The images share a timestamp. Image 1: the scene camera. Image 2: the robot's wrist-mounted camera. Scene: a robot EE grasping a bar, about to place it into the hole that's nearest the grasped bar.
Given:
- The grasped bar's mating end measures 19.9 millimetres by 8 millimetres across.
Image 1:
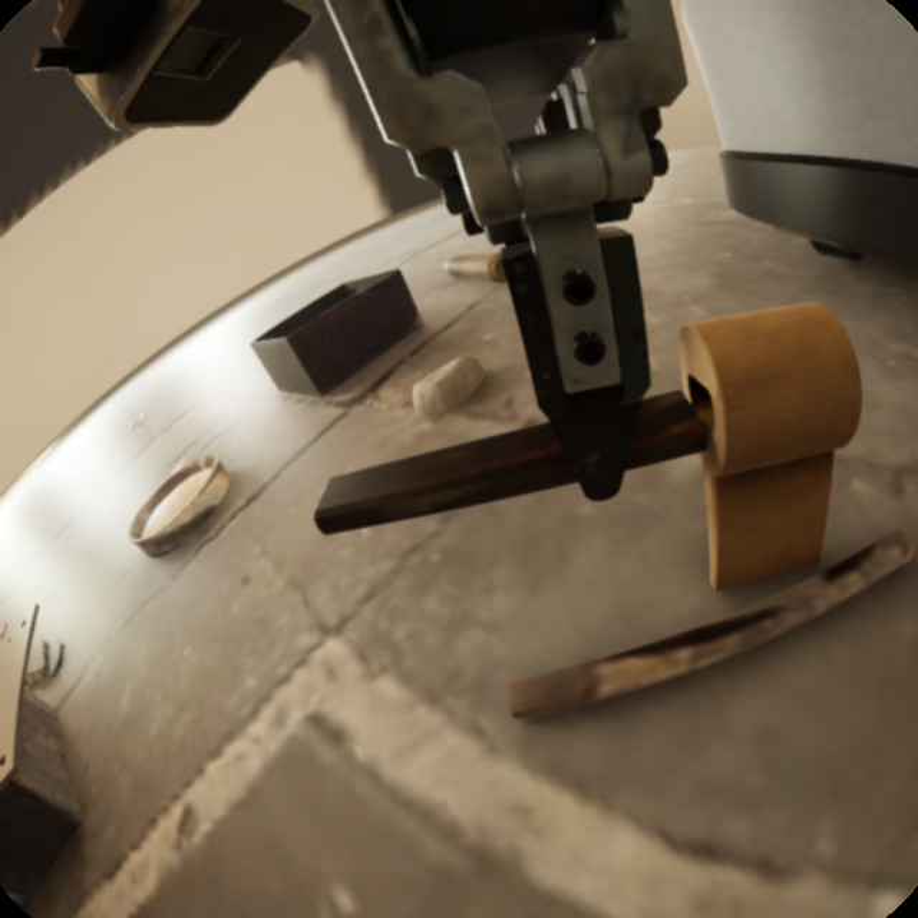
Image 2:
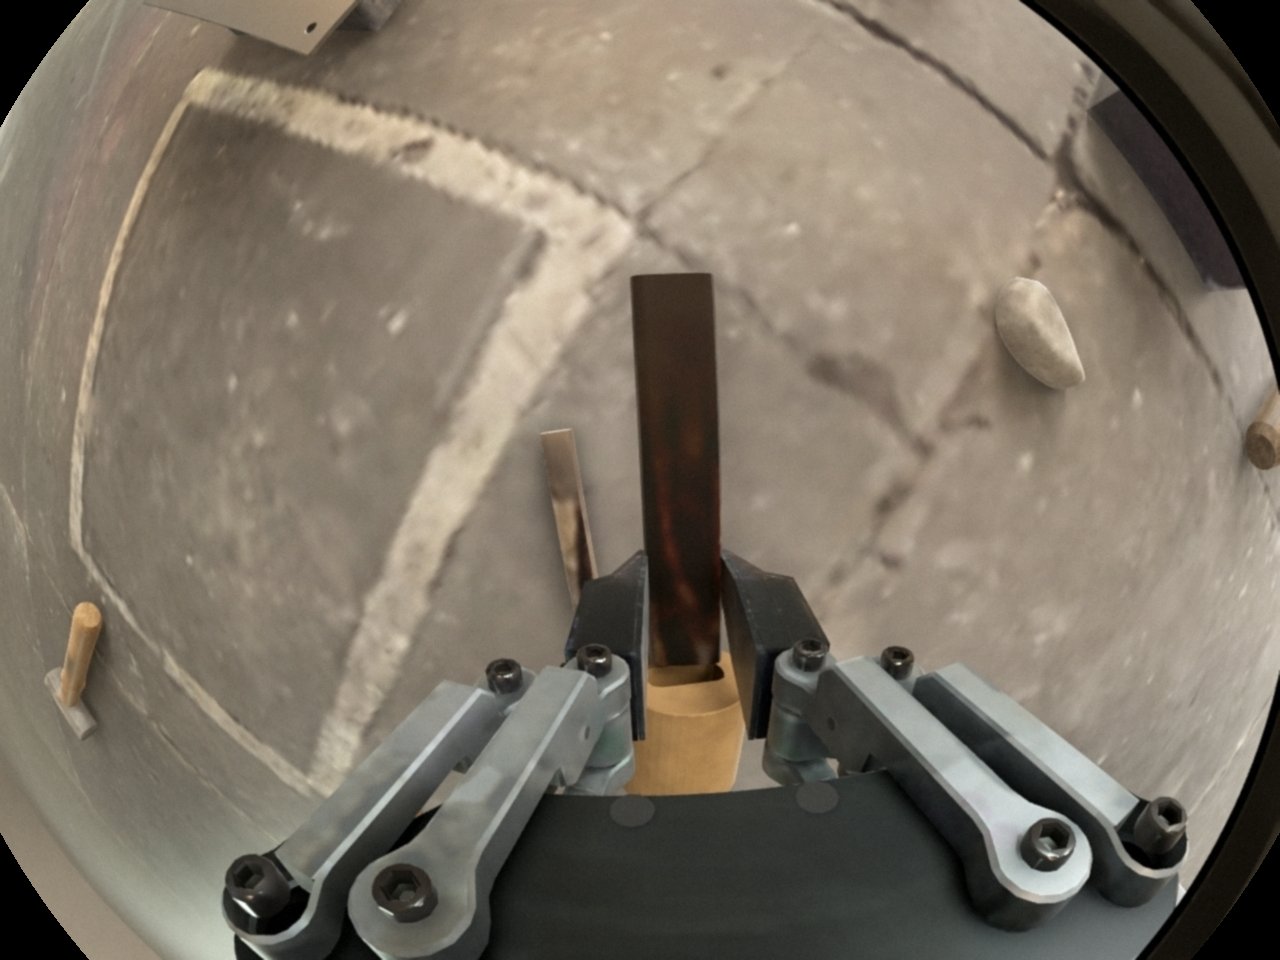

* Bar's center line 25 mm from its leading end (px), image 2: (684, 576)
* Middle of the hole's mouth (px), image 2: (684, 674)
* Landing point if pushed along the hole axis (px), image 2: (684, 665)
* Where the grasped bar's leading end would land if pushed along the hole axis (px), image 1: (701, 416)
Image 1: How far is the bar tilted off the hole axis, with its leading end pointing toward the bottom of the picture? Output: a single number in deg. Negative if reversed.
-2
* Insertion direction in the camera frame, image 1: [0.92, -0.19, -0.33]
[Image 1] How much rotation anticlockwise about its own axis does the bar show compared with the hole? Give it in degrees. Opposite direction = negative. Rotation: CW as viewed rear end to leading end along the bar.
-15
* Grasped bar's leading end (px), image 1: (692, 418)
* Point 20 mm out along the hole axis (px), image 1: (622, 417)
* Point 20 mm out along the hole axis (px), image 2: (690, 609)
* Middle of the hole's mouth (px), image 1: (700, 400)
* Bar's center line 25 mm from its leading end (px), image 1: (597, 442)
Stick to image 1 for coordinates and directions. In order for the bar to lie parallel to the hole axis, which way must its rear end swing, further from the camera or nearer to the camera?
Further
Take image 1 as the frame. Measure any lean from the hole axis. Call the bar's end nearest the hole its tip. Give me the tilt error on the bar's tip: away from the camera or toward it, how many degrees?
Away from the camera, 5°
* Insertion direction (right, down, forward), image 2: [-0.04, 0.98, 0.18]
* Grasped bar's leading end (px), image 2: (685, 658)
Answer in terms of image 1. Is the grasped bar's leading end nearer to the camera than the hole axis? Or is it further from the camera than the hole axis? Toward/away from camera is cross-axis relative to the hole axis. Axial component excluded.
Further
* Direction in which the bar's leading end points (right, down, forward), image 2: [0.05, 0.98, 0.20]
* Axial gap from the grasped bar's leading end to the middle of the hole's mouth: 0.0023 m
